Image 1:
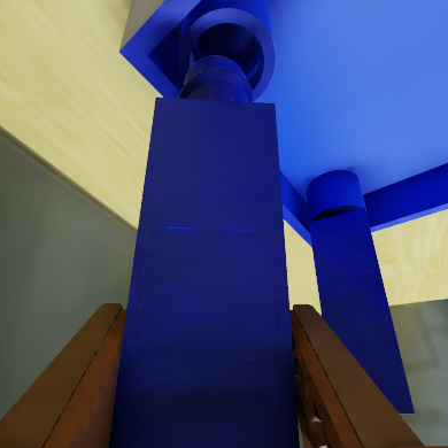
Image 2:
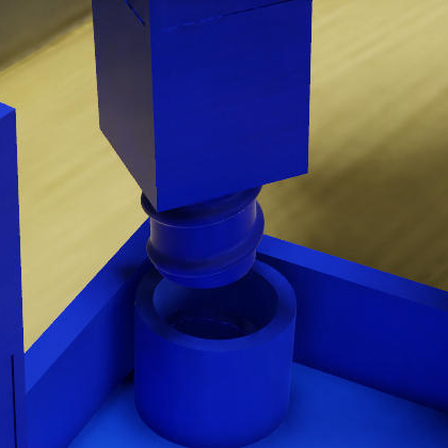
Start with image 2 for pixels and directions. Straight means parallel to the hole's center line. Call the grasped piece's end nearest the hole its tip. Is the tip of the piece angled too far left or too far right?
Too far right

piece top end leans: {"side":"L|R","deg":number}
{"side":"L","deg":3}

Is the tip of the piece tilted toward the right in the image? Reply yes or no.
yes

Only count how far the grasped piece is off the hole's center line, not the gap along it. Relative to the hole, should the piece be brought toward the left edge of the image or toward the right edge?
It should be brought toward the right edge.

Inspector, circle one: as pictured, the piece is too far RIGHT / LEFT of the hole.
Left

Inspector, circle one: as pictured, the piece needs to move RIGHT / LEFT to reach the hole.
Right

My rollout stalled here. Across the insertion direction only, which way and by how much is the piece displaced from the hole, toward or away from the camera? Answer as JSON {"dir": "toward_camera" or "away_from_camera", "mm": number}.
{"dir": "away_from_camera", "mm": 3}

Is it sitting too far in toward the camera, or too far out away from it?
Too far out away from it

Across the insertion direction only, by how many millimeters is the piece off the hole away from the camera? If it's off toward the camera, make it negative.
+3 mm
